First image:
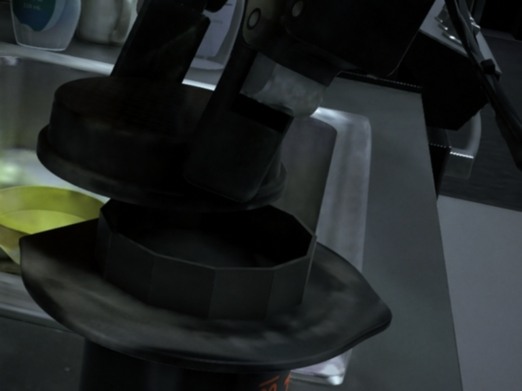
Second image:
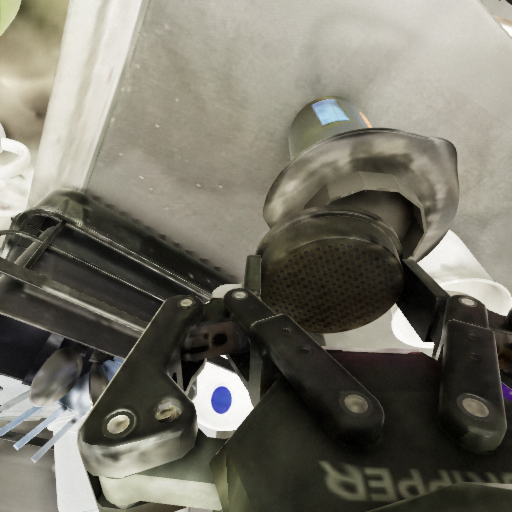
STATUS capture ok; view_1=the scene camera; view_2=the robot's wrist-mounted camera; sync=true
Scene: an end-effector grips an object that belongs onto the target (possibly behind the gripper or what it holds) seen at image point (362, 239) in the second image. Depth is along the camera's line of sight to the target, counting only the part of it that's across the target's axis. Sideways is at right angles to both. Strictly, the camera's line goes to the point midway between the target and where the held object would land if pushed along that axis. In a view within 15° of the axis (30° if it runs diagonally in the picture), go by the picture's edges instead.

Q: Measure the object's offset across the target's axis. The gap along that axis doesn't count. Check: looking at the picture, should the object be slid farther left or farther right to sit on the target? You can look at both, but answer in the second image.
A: Farther right

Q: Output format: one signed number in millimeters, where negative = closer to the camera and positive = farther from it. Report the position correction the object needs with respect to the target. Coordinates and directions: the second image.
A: -1.7

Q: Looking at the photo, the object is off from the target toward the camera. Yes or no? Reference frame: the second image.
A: No

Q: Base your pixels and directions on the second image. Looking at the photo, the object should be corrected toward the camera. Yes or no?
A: Yes
